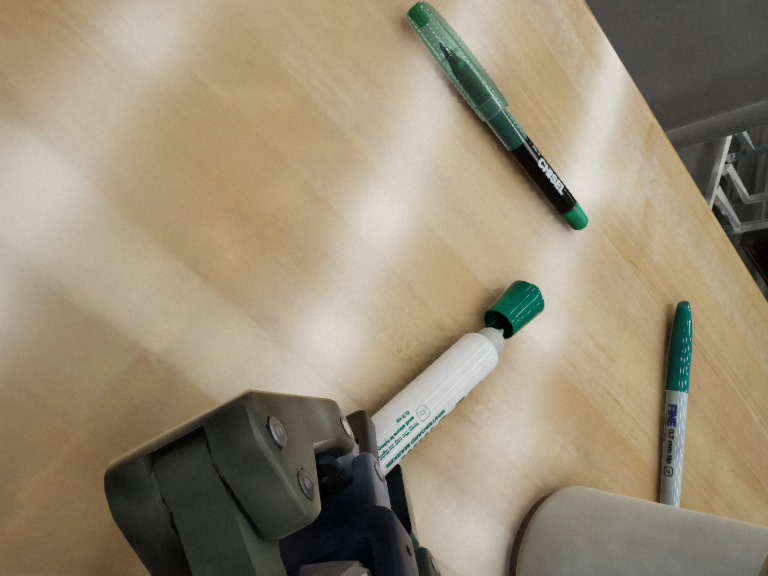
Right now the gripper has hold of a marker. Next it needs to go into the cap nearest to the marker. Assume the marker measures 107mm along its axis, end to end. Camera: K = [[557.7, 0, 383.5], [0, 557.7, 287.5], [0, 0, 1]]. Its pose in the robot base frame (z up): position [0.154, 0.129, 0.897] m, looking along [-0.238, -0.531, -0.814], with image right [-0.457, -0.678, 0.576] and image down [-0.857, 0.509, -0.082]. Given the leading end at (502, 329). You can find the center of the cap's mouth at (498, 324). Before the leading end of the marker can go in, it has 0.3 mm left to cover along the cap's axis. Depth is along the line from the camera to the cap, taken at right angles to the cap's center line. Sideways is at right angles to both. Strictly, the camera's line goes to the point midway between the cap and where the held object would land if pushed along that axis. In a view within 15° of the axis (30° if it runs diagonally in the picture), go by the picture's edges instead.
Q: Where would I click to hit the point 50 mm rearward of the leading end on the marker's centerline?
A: (426, 401)
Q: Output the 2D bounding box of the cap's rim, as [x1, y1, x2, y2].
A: [484, 310, 512, 338]
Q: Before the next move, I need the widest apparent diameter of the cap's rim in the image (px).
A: 33 px
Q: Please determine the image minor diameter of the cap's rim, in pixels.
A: 20 px
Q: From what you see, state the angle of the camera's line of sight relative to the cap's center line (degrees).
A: 52°
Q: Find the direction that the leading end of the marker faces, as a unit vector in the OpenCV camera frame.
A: [0.68, -0.49, 0.54]
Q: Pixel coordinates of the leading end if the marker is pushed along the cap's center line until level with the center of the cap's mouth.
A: (503, 329)
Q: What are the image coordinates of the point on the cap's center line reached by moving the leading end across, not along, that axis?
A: (497, 325)
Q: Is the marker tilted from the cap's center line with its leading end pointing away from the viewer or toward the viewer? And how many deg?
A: Away, 1°
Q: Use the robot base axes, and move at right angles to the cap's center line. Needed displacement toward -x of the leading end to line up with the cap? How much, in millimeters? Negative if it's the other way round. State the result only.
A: -2.3
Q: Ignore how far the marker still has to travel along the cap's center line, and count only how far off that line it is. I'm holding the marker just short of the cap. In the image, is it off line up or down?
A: down
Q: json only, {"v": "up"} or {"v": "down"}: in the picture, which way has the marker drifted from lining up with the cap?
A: {"v": "down"}
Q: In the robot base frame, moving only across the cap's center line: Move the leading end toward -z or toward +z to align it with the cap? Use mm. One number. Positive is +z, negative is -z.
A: -1.5
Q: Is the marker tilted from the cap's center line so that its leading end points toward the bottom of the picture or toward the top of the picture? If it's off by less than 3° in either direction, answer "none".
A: none
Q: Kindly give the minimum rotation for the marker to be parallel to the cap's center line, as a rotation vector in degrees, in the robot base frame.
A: [-1, 0, 1]
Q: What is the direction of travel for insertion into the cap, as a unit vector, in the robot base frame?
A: [0.00, -1.00, 0.00]
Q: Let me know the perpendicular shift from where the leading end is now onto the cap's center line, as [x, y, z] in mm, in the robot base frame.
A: [2.3, 0.0, -1.5]
